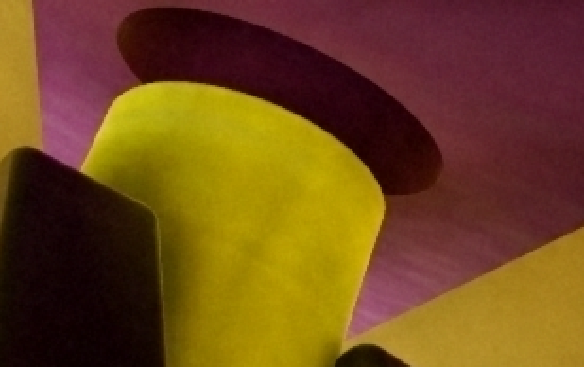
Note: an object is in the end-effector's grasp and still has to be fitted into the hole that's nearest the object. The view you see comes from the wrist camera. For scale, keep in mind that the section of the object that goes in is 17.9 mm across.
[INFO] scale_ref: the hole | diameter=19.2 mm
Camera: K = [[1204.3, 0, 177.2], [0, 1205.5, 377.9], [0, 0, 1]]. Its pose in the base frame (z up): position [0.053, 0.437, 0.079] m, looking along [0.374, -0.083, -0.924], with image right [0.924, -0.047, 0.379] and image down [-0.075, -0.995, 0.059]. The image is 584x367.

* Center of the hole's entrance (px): (276, 109)
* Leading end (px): (244, 167)
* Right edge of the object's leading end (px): (379, 223)
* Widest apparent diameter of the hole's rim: 356 px
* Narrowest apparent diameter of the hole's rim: 125 px
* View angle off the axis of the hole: 70°
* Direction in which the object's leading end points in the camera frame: [0.35, -0.90, 0.26]
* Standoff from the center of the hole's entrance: 4 mm
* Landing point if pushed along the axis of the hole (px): (271, 108)
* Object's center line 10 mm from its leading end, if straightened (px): (168, 333)
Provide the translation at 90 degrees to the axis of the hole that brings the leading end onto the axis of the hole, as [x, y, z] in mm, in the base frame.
[0.1, -0.1, 0.3]
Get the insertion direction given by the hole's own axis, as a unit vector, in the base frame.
[0.49, 0.87, 0.00]
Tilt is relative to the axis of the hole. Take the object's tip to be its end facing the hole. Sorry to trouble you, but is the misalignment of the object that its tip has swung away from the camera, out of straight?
Yes
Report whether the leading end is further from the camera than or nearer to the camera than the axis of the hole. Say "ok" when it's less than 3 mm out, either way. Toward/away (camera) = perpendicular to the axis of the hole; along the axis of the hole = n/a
ok
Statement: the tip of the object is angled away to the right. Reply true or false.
false
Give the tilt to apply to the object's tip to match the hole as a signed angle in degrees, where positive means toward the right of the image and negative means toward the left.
+3°
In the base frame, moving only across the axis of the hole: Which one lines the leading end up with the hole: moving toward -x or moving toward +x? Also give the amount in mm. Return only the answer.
0 mm
